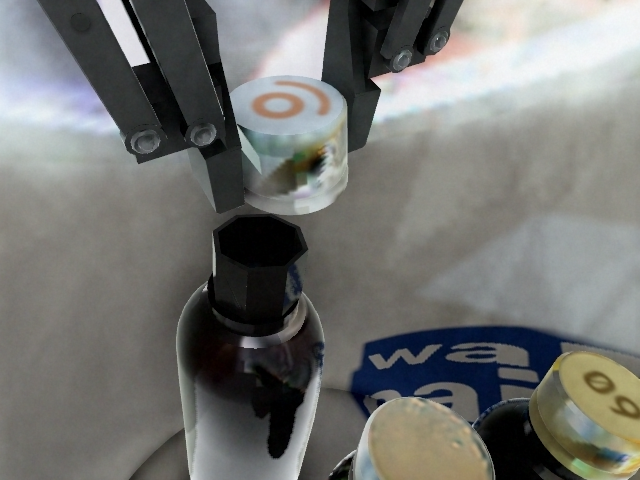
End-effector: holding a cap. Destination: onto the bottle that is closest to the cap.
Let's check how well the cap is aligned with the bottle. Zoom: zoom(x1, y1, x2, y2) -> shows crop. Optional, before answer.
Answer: zoom(120, 70, 380, 330)
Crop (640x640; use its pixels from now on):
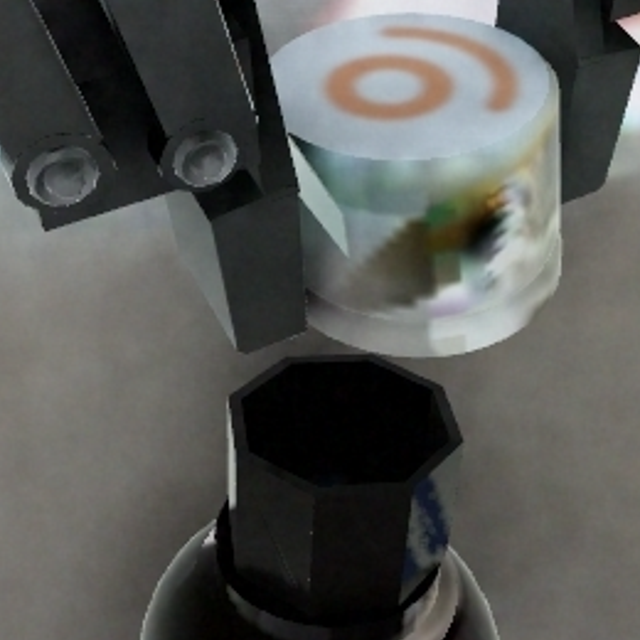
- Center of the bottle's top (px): x=346, y=418
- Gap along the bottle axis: 15.9 mm
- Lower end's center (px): x=416, y=258
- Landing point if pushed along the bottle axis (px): x=404, y=377
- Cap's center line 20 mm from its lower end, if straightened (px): x=435, y=78
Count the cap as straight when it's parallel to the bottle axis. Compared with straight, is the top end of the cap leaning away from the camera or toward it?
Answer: Toward
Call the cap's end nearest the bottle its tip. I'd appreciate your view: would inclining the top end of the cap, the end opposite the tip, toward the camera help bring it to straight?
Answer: No
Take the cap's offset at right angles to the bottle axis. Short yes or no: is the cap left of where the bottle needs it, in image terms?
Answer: No
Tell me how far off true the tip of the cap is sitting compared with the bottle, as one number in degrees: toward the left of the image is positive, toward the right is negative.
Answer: -8°
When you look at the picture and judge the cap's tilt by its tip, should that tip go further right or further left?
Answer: The tip should go further left.
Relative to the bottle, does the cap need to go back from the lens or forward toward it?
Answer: Forward toward the lens, 8.7 mm.
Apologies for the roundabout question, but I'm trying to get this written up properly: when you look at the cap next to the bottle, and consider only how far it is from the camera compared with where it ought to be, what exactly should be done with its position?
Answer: Move it closer to the camera
